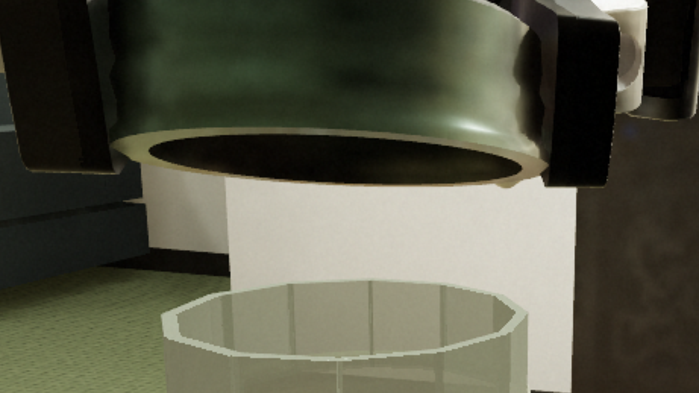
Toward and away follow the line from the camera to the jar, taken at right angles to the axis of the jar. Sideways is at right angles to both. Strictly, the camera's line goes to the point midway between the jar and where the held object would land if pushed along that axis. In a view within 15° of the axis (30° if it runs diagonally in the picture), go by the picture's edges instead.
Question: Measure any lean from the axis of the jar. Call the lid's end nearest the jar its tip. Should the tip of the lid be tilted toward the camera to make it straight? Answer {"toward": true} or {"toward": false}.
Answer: {"toward": false}

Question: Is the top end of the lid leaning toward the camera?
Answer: No

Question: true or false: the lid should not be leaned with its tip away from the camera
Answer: false
